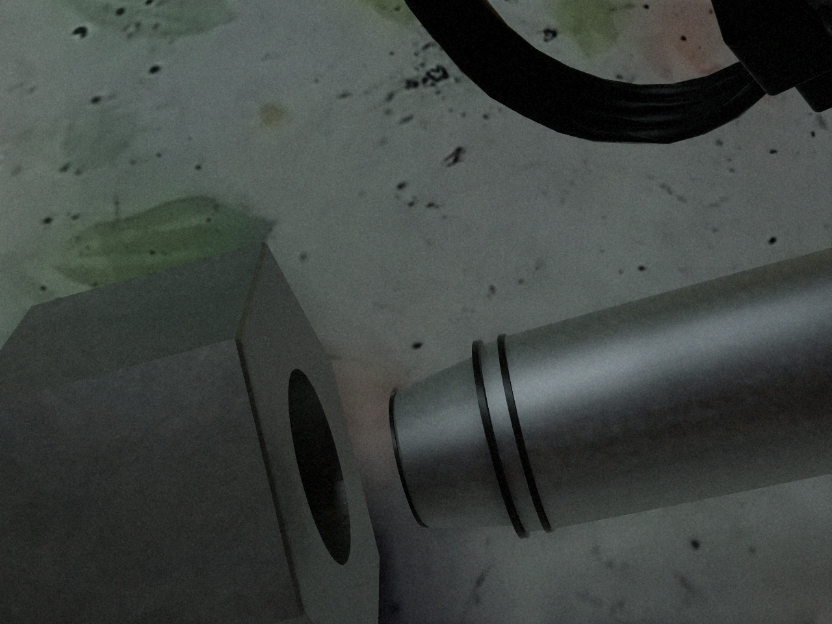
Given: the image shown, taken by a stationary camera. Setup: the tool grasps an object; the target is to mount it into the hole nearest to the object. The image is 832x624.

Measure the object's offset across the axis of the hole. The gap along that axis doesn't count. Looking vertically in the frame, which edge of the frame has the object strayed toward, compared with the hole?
The bottom edge

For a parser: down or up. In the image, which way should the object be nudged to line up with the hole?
up

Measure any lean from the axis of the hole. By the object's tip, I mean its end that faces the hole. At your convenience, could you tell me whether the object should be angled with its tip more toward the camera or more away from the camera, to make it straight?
Toward

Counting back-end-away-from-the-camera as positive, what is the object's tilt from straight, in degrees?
-3.0 degrees

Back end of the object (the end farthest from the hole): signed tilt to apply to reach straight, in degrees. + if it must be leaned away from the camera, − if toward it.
3.0°

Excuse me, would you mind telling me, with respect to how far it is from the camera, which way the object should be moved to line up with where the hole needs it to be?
Farther from the camera

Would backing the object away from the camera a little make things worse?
No

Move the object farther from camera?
Yes
